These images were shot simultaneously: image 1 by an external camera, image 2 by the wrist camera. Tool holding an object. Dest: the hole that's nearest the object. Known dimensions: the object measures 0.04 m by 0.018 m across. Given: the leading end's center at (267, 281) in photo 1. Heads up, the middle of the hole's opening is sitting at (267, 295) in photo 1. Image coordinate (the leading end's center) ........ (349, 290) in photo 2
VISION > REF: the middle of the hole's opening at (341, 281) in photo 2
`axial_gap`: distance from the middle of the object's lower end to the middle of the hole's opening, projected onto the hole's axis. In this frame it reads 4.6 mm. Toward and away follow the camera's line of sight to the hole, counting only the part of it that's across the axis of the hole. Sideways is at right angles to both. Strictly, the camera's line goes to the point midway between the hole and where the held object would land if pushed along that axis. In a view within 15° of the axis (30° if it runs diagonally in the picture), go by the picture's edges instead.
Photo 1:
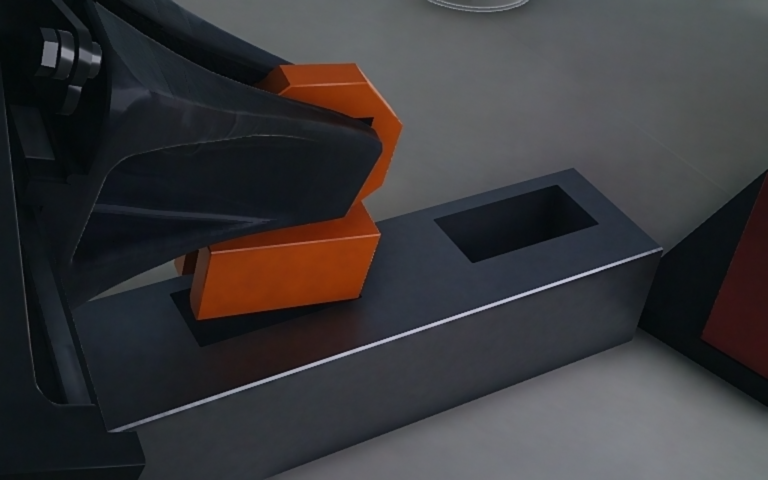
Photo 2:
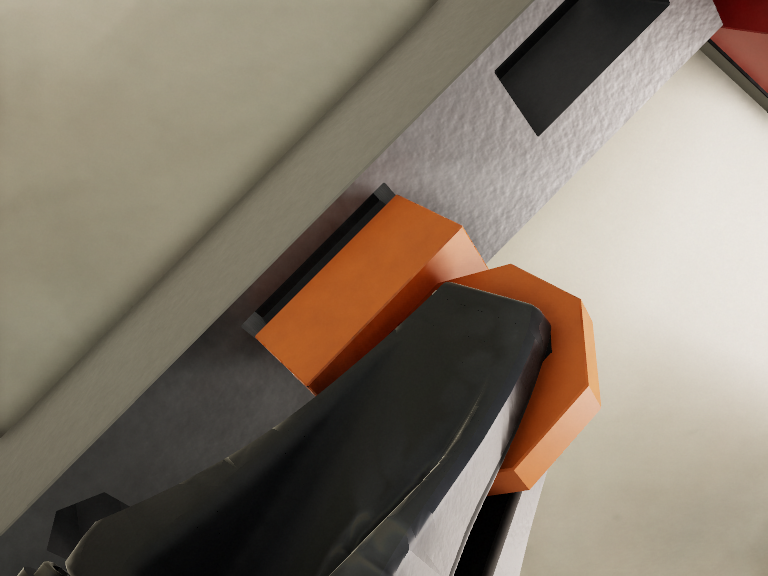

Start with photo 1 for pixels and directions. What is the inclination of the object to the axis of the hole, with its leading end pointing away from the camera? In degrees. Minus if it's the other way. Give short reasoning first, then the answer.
If it were straight, the object would be seen about 48° from end-on
It's seen about 46° from end-on
Its rear end leans 48 - 46 = 2° nearer to the camera, so its leading end points further from the camera
So: 2
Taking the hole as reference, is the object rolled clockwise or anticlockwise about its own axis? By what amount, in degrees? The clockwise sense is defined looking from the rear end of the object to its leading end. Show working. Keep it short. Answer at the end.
Across its leading end, its midline runs from (184, 291) to (344, 271)
Matched to the hole, that would run from (186, 297) to (341, 266)
So it's rolled about 5° clockwise
So: clockwise, 5 deg
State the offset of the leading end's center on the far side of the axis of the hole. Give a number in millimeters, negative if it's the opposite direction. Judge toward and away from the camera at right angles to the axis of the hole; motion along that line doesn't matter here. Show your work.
Photo 1: leading end at (267, 281), hole at (267, 295)
Photo 2: leading end at (349, 290), hole at (341, 281)
Let g be the gap along the axis, d the offset away from photo 1's camera, and s the offset to the right in photo 1
s ≈ 0.0 mm
In photo 1 it looks 3.3 mm out along the axis: 0.73 g + 0.68 d = 3.3
In photo 2 it looks 2.4 mm out along the axis: 0.53 g - 0.78 d + 0.35 s = 2.4
Solving: g = 4.5 mm, d = 0.0 mm
So: 0.0
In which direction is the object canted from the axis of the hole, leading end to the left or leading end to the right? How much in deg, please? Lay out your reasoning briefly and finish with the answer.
Leading end at (267, 281)
50 mm back along its center line: (313, 110)
If it were straight, that would be at (274, 98)
The difference has a component of 39.5 px to the right
At about 4.95 px/mm, that's 39.5 / 4.95 = 8.0 mm
Its rear end leans asin(8.0 / 50) = 9° that way, so its leading end points to the left
So: left, 9 deg
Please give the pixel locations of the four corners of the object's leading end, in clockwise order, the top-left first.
(173, 263), (331, 245), (358, 298), (196, 321)
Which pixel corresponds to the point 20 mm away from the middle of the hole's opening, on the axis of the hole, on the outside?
(269, 230)
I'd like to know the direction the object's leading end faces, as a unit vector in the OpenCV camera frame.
[-0.26, 0.72, 0.65]
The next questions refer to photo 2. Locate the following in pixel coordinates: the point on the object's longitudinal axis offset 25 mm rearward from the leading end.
(422, 341)
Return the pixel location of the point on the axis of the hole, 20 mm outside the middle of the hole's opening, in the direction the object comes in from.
(380, 322)
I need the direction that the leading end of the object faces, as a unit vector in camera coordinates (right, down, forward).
[-0.55, -0.36, 0.75]
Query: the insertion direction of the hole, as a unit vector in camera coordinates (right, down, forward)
[-0.41, -0.39, 0.83]
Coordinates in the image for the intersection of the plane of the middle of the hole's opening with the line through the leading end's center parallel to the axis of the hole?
(341, 282)
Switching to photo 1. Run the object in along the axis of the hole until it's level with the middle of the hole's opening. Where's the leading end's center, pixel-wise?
(266, 295)
